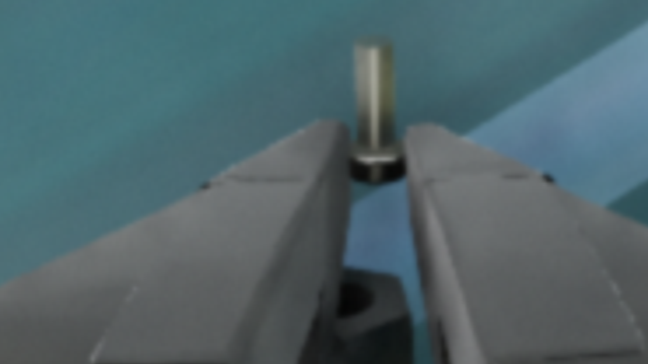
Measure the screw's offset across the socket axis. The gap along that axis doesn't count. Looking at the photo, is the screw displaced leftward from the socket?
No
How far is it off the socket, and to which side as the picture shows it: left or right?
4.8 mm to the right
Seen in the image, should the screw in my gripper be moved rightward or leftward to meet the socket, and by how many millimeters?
Leftward, 4.8 mm
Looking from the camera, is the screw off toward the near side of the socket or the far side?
Far side
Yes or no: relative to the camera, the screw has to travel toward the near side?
Yes
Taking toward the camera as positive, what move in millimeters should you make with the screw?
8.1 mm
